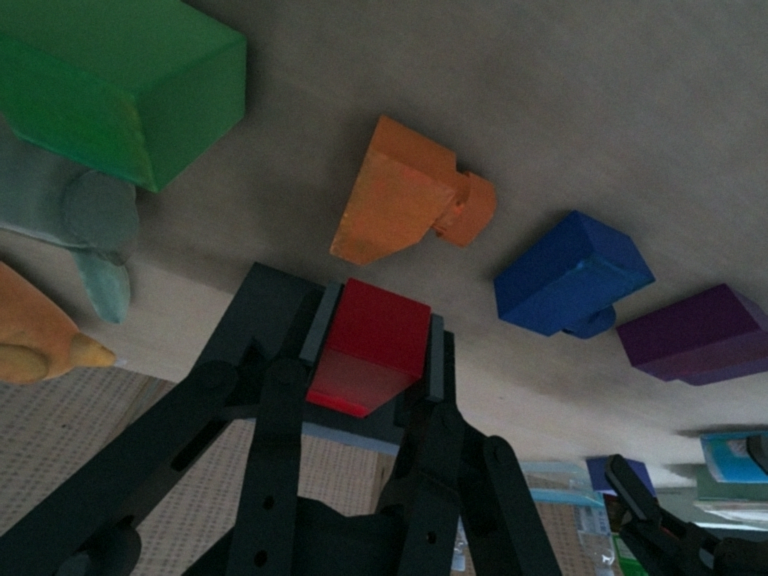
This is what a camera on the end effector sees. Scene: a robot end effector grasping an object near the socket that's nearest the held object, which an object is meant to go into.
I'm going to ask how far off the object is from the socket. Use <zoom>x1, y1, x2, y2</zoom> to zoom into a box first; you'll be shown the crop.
<zoom>290, 290, 480, 480</zoom>
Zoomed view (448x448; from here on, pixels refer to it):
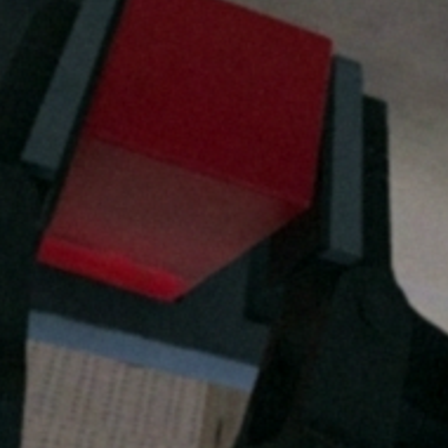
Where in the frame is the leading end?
(121, 223)
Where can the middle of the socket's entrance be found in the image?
(127, 223)
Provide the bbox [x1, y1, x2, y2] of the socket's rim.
[41, 148, 201, 303]
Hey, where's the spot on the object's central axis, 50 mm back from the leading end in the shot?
(162, 165)
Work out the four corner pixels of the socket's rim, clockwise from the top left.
(76, 148), (201, 186), (181, 303), (41, 266)
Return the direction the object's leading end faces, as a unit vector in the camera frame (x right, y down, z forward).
[-0.29, 0.52, 0.80]
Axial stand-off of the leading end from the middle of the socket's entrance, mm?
3 mm
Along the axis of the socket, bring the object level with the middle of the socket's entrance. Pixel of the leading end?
(119, 226)
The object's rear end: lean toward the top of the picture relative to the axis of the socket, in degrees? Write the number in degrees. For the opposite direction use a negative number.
-3
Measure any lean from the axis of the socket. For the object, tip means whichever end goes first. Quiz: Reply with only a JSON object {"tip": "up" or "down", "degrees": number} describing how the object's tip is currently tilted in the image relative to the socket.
{"tip": "up", "degrees": 3}
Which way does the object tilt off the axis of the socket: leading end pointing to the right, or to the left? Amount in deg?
Right, 6°
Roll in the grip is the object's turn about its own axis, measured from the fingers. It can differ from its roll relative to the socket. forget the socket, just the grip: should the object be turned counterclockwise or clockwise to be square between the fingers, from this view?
counterclockwise
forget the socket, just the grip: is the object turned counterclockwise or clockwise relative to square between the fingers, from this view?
clockwise
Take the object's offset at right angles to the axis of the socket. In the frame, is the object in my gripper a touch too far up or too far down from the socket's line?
down
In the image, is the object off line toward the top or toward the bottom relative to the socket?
Toward the bottom
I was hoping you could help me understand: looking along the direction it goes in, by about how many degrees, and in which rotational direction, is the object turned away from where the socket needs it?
3° clockwise
